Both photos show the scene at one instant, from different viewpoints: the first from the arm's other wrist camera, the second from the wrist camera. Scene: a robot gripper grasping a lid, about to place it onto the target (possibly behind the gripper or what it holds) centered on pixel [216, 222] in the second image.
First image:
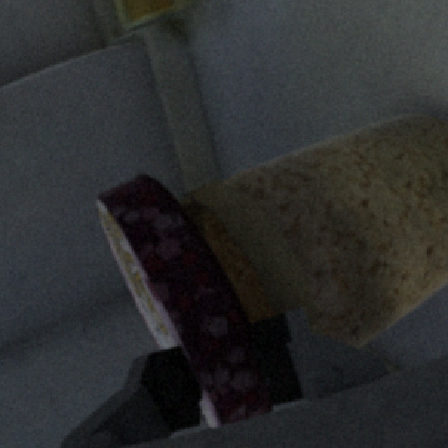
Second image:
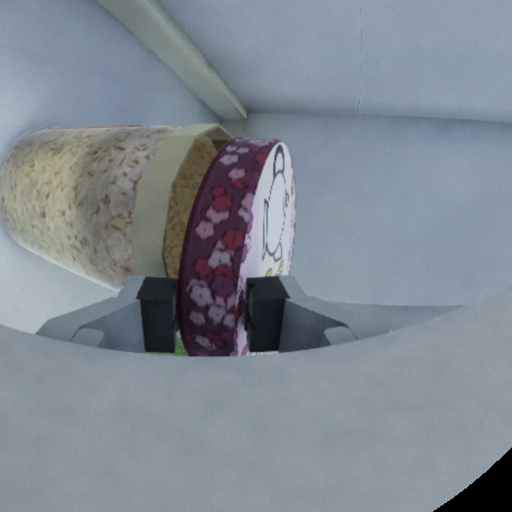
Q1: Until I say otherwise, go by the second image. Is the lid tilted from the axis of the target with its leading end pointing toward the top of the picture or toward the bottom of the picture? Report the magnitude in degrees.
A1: 0 deg
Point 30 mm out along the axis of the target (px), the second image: [277, 230]
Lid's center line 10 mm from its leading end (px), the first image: [173, 312]
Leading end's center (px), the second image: [236, 253]
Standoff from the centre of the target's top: 14.1 mm
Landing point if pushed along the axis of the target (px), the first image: [228, 284]
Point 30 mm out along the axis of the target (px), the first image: [162, 332]
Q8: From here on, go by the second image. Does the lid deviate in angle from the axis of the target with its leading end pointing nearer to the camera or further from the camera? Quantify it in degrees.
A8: 1 deg further
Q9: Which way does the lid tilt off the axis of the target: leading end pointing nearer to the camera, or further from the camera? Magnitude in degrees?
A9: 1 deg further
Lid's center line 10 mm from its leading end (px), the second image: [257, 256]
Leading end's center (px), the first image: [196, 300]
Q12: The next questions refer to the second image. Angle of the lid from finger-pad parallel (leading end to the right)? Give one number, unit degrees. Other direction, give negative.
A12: -64
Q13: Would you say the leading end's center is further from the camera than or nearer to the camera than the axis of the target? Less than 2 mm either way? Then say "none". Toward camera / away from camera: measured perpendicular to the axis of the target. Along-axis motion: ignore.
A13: Nearer
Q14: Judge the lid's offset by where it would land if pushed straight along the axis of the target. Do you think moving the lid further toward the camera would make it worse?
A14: Yes
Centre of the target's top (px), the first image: [226, 299]
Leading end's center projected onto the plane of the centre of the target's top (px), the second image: [207, 248]
